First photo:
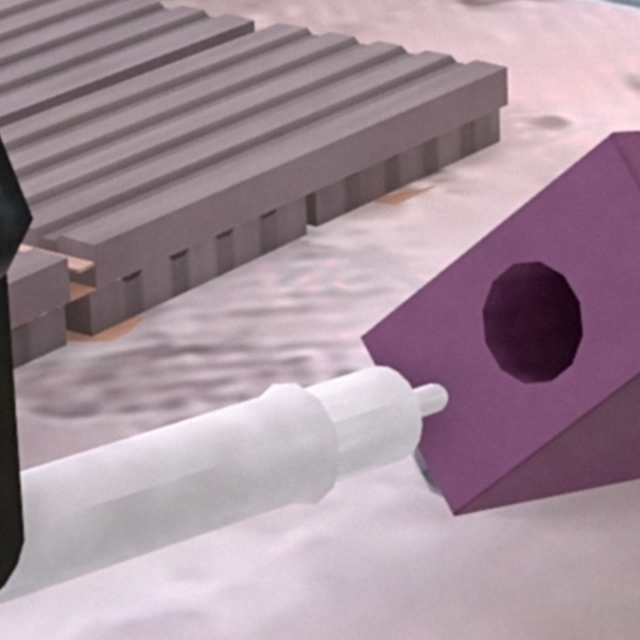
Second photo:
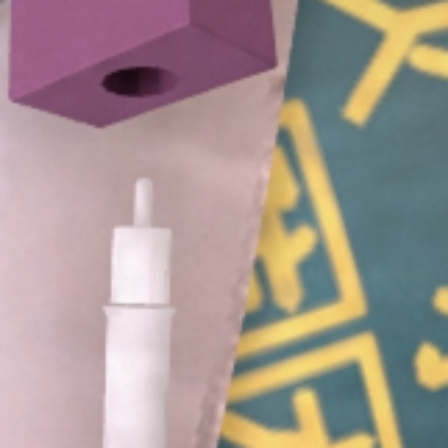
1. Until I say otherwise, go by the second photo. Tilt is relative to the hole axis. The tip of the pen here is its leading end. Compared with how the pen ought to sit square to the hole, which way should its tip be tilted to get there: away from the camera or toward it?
Away from the camera
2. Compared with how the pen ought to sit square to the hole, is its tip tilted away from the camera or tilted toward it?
Toward it
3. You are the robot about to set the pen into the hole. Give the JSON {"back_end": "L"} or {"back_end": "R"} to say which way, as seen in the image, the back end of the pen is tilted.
{"back_end": "L"}
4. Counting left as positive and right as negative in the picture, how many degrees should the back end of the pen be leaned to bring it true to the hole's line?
-4°
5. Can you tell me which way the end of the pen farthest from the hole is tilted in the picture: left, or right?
Left
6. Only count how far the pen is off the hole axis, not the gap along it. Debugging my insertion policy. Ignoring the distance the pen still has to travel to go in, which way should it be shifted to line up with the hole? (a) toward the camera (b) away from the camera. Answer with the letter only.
a
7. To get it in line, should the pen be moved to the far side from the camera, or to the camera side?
To the camera side, 6 mm.
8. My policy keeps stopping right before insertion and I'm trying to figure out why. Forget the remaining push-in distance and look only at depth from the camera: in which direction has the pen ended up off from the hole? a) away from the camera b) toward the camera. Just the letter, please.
a
